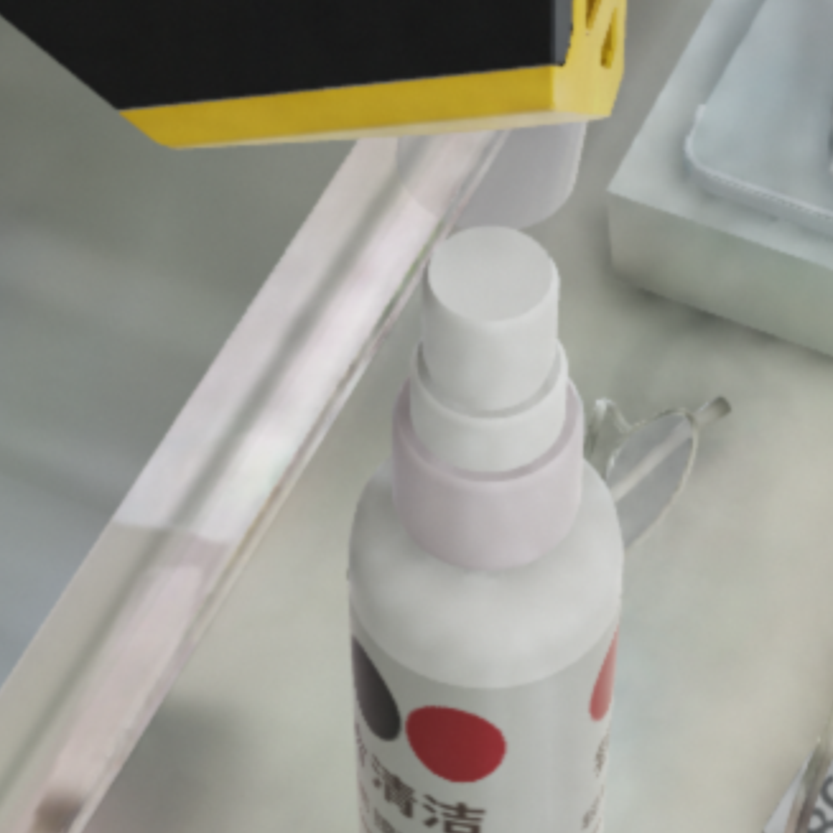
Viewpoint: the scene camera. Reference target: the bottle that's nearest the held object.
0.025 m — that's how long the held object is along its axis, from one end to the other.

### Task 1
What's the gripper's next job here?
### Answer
Tilt the held object's top 6 degrees left, pivoting on its bottom. Shift the held object 3 mm closer to the camera. Then push it straight on.
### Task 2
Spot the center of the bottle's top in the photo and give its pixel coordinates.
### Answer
[490, 272]
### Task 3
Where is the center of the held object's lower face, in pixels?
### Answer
[486, 160]
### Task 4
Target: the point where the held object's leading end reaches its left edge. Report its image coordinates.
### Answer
[395, 152]
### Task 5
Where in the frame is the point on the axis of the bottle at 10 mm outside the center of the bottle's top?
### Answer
[493, 200]
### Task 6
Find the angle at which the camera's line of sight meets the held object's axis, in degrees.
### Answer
41
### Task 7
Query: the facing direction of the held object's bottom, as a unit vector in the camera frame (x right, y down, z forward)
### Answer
[-0.05, 0.56, 0.83]
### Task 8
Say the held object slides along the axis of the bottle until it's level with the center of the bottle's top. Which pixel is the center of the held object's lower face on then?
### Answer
[483, 247]
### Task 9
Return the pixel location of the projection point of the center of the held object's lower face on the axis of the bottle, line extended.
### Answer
[493, 185]
